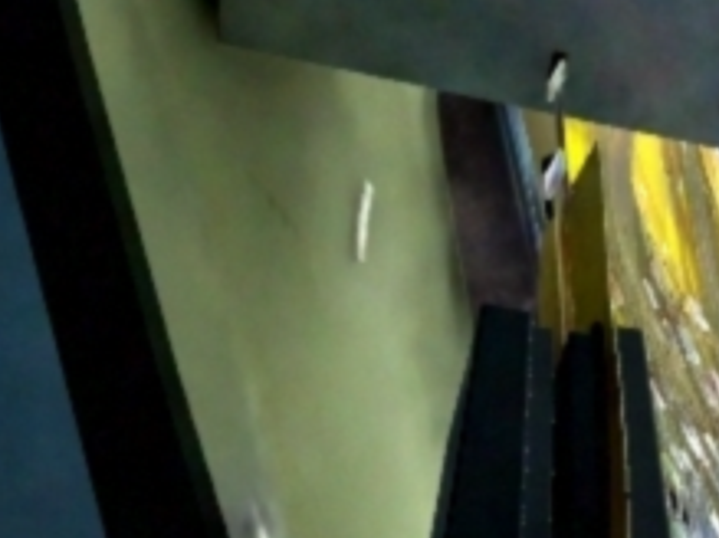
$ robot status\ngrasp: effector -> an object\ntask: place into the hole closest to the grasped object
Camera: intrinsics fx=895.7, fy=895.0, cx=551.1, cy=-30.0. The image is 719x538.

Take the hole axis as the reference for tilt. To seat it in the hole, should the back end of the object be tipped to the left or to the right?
left

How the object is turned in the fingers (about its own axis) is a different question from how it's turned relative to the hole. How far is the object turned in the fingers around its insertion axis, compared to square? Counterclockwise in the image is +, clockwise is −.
-13°

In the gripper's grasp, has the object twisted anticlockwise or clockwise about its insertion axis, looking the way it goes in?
Clockwise

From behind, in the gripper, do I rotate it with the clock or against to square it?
against

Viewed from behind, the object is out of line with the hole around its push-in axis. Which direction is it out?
Clockwise

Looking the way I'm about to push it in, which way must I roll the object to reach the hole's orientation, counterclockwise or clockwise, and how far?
Counterclockwise, 14°.
